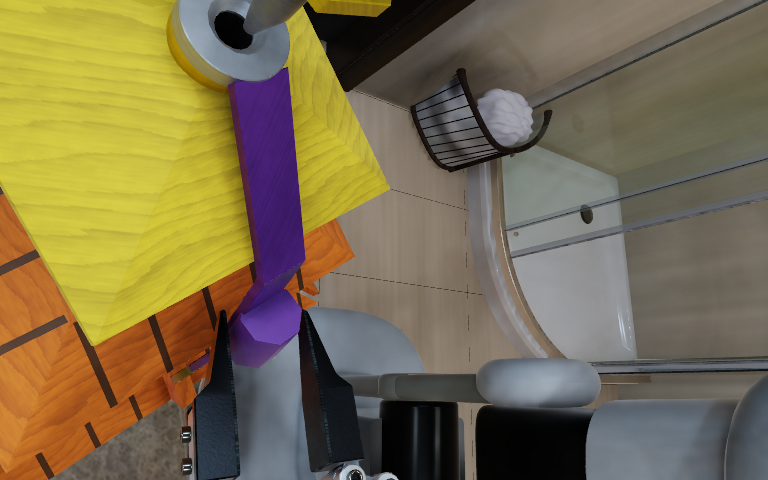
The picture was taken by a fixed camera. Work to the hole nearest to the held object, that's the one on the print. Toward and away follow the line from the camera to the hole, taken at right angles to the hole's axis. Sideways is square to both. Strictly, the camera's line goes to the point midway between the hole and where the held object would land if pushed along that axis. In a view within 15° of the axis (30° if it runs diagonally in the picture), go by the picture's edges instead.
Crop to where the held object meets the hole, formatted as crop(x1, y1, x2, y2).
crop(170, 0, 300, 130)
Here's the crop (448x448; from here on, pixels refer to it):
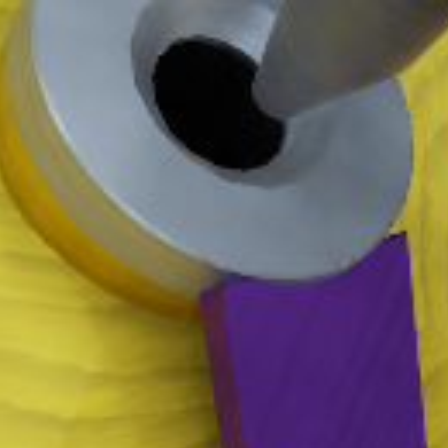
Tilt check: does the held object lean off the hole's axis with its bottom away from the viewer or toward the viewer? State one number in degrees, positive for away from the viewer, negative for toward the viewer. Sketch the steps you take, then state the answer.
If it were straight, the held object would be seen about 40° from end-on
It's seen about 44° from end-on
Its back end leans 44 - 40 = 4° away from the viewer, so its bottom points toward the viewer
Answer: -4
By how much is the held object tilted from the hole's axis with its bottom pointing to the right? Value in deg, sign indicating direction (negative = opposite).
-1
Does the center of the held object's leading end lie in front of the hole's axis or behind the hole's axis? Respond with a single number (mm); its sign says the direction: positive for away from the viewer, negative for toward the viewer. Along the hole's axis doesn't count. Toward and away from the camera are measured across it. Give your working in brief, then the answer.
Bottom at (274, 97), hole at (235, 86)
Gap along the axis ≈ 3.8 mm
Pushed straight in, it lands at (253, 122)
Its miss has a component of 14.6 px toward the viewer
Scale that way ≈ 10.42 px/mm
Offset = 14.6 / 10.42 = 1.4 mm
Answer: -1.4
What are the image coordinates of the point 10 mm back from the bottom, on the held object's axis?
(343, 24)
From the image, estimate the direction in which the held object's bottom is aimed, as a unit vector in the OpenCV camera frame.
[-0.65, 0.23, 0.72]
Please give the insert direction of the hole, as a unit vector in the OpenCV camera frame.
[-0.61, 0.20, 0.77]
